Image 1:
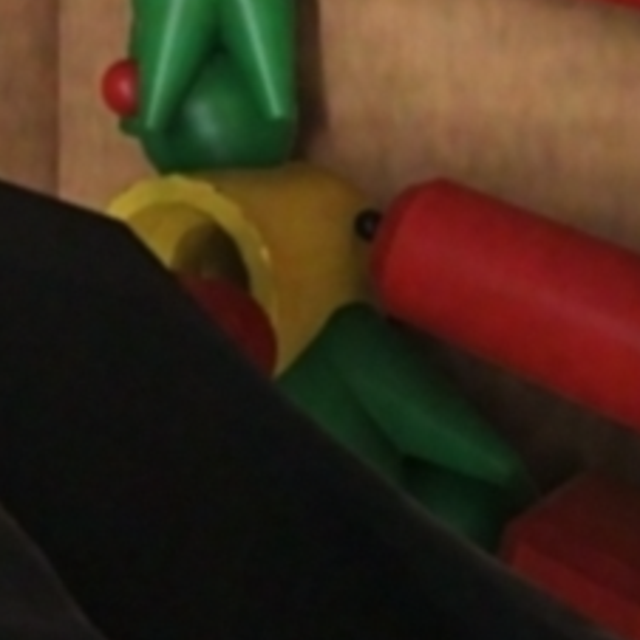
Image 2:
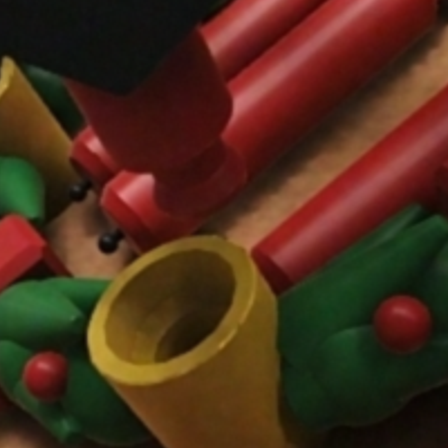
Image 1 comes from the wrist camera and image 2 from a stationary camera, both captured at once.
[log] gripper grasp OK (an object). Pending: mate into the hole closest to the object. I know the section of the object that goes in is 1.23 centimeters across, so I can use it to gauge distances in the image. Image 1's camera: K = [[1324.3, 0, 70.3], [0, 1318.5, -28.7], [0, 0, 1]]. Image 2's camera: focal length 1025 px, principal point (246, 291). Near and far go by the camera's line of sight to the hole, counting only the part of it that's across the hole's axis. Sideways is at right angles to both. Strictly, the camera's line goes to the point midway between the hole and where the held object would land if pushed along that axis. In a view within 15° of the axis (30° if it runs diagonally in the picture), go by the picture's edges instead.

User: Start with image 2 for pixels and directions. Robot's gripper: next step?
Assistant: Tilt the object's rear end 3° left, pivoting on its leading end. Move the object 11.8 mm left and 3.1 mm towards the camera. Then push it straight in.

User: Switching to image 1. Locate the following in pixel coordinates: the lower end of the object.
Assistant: (224, 343)

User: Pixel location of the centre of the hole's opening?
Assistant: (174, 290)

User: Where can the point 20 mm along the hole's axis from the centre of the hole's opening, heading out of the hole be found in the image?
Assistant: (51, 318)

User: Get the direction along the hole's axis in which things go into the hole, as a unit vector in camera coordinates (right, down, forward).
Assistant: [0.63, 0.06, 0.78]

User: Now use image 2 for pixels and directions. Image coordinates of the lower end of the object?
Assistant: (205, 190)

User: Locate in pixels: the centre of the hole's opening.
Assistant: (168, 305)

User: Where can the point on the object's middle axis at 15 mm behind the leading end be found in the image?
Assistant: (152, 93)

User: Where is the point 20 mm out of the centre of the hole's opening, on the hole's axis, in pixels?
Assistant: (87, 196)

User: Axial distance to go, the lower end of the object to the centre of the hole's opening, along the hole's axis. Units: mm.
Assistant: 9.2 mm

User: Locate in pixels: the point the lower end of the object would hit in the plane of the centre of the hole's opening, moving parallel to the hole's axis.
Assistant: (236, 240)

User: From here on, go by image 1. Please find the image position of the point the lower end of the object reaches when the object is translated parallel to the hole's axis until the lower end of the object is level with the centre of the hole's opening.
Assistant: (275, 328)
